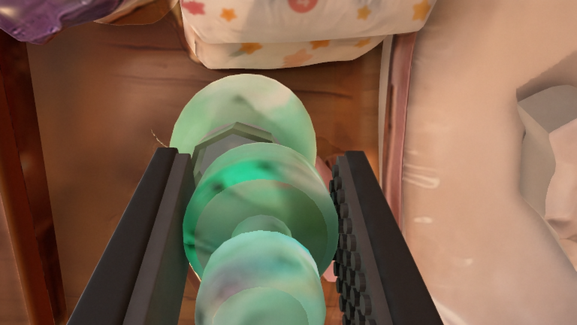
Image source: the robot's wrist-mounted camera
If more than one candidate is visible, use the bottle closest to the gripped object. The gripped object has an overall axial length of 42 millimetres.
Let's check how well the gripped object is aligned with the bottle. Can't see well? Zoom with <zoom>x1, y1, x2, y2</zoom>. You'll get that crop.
<zoom>150, 35, 440, 325</zoom>
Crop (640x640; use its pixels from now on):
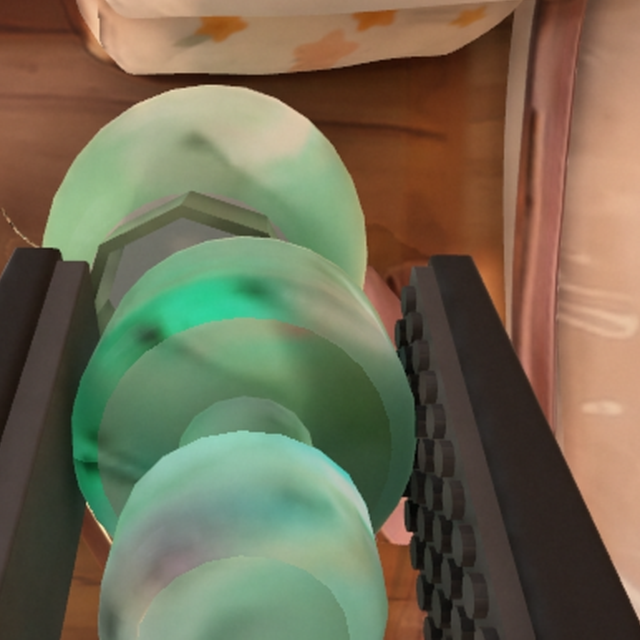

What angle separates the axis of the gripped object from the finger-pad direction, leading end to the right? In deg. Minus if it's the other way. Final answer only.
0.1

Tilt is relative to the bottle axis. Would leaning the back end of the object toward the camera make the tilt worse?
No

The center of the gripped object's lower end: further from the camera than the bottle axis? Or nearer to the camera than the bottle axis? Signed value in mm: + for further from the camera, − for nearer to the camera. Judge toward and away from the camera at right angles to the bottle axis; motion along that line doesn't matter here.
3.9

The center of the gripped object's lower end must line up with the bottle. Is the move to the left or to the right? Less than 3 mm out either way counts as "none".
Left

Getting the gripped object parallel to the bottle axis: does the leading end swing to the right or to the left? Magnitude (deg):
1.2° right
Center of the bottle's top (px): x=191, y=320
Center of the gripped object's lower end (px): x=247, y=376
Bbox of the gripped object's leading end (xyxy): [100, 234, 390, 502]
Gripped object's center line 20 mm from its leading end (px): x=246, y=466
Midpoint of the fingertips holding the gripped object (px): x=247, y=334
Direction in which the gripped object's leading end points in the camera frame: [-0.07, -0.30, 0.95]
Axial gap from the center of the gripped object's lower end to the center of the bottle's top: 6.1 mm
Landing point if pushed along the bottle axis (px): x=247, y=359
